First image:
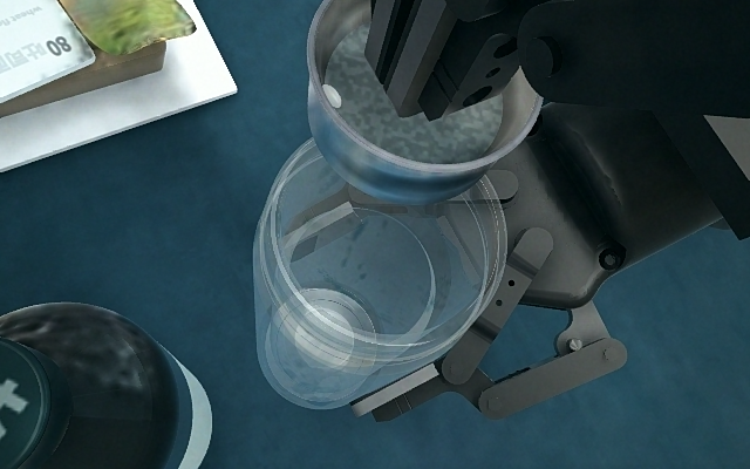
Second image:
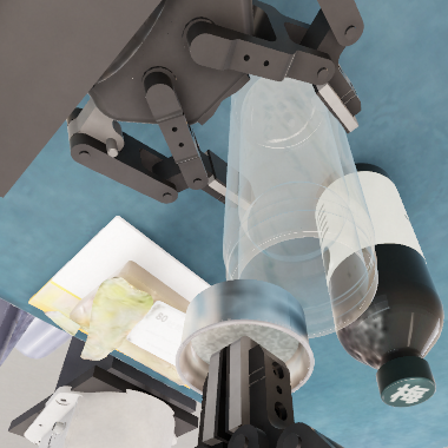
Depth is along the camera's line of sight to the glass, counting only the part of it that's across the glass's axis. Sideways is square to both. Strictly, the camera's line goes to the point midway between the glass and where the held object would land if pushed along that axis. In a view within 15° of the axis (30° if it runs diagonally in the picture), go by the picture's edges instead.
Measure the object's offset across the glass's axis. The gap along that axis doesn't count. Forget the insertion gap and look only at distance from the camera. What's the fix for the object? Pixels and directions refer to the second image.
Move it toward the camera.
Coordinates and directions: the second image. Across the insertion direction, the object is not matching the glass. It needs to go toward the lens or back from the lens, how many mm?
Toward the lens, 2.5 mm.
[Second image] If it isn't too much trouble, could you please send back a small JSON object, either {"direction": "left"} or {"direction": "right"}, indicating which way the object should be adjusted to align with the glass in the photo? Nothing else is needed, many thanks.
{"direction": "right"}
